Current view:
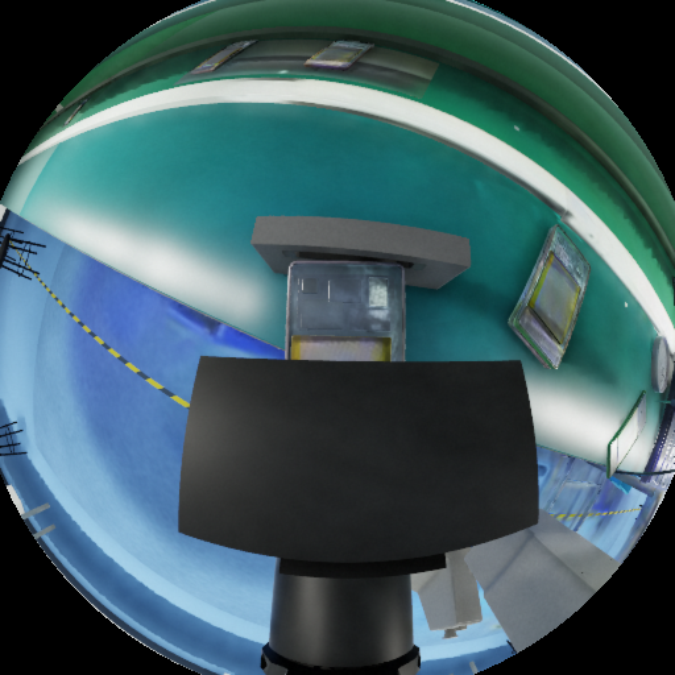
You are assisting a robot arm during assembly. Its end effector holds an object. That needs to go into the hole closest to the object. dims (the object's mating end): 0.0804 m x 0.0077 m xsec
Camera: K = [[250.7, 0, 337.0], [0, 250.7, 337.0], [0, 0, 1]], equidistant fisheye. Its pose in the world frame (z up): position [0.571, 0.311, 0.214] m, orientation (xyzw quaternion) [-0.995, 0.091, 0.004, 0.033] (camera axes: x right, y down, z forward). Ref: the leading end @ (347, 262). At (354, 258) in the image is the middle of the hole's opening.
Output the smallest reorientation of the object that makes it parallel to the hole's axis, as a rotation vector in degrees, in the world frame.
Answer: [-2, 1, -4]
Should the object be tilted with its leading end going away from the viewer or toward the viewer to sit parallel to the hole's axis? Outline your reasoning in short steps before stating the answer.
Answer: If it were straight, the object would be seen about 69° from end-on
It's seen about 71° from end-on
Its tail end leans 71 - 69 = 2° away from the viewer, so its leading end points toward the viewer
Answer: away
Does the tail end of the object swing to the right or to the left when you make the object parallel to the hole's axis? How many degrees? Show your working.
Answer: Leading end at (347, 262)
50 mm back along its center line: (345, 333)
If it were straight, that would be at (340, 333)
The difference has a component of 5.4 px to the right
At about 1.5 px/mm, that's 5.4 / 1.5 = 3.6 mm
Its tail end leans asin(3.6 / 50) = 4° that way, so its leading end points to the left
Answer: 4 degrees left
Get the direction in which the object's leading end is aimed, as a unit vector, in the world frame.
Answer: [0.20, 0.98, 0.03]
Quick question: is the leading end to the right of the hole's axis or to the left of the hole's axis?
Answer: left
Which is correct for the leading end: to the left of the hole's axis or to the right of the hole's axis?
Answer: left
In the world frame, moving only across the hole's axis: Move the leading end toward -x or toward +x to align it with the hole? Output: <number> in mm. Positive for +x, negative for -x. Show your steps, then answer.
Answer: Move to the right ≈ 5.0 mm, along [0.96, -0.27, 0.00]
Move away from the viewer ≈ -0.2 mm, along [0.00, 0.00, -1.00]
x: 5.0 × 0.96 + -0.2 × 0.0 = 4.8 mm
Answer: 4.8
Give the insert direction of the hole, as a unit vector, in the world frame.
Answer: [0.27, 0.96, 0.00]
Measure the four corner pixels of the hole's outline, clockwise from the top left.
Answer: (294, 251), (414, 263), (410, 268), (296, 257)
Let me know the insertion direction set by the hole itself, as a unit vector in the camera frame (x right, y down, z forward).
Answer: [0.10, -0.99, 0.06]
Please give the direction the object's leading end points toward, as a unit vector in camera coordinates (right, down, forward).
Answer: [0.02, -1.00, 0.03]
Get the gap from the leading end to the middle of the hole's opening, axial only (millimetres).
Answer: 2.9
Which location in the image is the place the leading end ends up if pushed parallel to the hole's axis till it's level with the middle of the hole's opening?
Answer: (347, 258)
